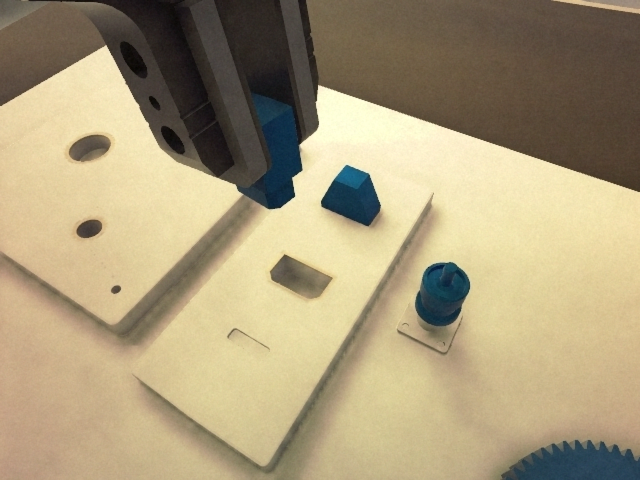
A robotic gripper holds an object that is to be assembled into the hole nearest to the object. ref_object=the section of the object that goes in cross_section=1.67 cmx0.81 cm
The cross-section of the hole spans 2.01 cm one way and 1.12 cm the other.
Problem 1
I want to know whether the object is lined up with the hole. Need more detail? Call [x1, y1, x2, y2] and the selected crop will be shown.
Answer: [180, 150, 360, 330]
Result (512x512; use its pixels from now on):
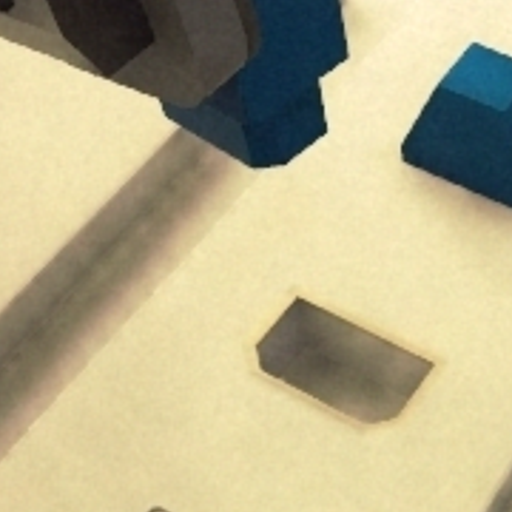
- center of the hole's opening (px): (339, 362)
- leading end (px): (238, 120)
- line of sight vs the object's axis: 51°
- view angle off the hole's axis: 33°
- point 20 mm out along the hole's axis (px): (327, 262)
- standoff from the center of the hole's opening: 40.3 mm
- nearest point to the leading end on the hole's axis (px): (312, 131)
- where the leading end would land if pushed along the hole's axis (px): (281, 351)
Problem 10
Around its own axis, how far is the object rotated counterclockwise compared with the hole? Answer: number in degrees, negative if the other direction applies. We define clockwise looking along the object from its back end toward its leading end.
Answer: -11
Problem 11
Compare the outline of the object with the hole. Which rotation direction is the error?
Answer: Clockwise
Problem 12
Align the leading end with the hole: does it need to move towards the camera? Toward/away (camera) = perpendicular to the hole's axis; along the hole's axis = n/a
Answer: yes
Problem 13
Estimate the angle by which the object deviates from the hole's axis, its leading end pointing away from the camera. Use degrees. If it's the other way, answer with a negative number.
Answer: -6
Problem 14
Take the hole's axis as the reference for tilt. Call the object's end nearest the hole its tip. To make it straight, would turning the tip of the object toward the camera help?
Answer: No
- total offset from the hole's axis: 7.3 mm
